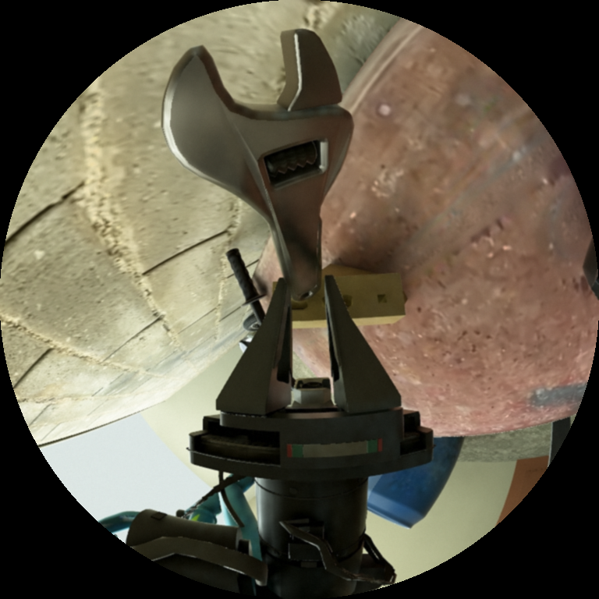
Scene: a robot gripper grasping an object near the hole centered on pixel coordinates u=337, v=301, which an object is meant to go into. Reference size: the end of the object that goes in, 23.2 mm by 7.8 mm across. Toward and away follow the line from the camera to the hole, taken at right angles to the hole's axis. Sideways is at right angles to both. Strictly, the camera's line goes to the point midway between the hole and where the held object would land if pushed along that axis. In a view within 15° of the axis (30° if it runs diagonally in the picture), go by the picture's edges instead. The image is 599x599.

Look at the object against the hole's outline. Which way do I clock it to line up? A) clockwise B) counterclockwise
A
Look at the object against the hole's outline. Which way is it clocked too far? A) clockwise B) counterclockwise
B
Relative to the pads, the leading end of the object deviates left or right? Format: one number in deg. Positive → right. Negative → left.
-1
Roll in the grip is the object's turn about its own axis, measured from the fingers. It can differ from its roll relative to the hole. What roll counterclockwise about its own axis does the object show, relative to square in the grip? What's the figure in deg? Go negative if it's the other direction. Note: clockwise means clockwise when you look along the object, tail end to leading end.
23
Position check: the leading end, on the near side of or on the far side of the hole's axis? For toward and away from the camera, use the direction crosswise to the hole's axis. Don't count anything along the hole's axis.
Far side
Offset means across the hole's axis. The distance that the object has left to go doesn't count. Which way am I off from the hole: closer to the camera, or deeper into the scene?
Deeper into the scene.
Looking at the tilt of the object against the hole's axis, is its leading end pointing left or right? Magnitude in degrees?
Left, 8 deg
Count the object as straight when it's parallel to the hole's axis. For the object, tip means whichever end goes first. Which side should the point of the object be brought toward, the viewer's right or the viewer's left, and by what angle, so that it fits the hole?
The viewer's right, 8°
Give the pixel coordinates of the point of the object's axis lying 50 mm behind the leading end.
(302, 268)
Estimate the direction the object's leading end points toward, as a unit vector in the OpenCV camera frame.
[0.08, 0.28, 0.96]
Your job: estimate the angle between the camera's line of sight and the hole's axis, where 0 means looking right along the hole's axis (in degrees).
15 deg
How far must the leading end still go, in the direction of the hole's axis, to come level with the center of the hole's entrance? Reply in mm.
Hard to tell when looking along the axis: roughly 0 to 16 mm. A side view would help.
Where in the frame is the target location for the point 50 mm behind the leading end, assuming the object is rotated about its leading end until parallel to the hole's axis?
(290, 271)
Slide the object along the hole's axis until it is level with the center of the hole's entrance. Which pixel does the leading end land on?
(309, 299)
